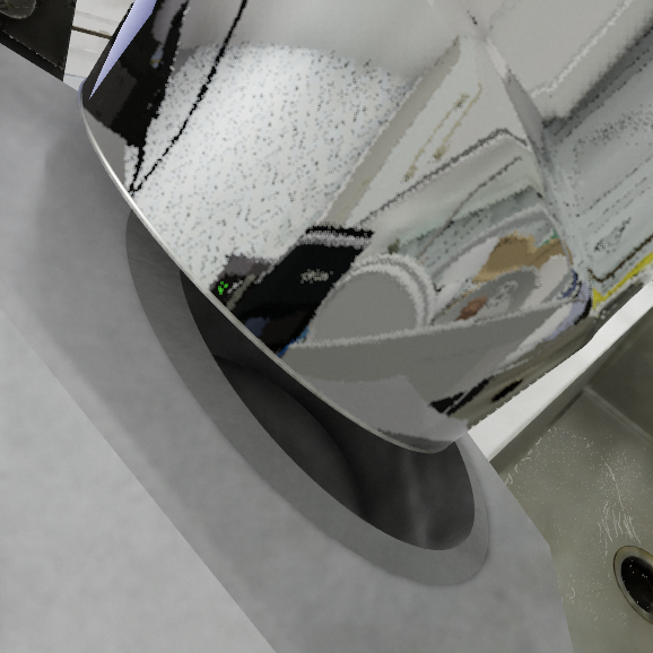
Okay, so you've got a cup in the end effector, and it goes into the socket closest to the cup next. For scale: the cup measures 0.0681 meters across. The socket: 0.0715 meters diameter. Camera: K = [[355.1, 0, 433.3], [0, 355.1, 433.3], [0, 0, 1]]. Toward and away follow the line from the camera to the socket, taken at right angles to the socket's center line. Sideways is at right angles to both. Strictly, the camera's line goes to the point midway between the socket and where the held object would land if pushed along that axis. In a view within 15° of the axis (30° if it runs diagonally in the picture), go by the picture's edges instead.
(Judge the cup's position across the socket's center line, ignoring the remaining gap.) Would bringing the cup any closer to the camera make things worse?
Yes
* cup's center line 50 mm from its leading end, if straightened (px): (585, 56)
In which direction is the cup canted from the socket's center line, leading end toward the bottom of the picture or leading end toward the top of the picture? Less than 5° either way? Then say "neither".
neither
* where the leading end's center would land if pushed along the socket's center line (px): (308, 316)
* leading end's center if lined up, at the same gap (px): (392, 364)
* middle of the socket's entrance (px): (370, 382)
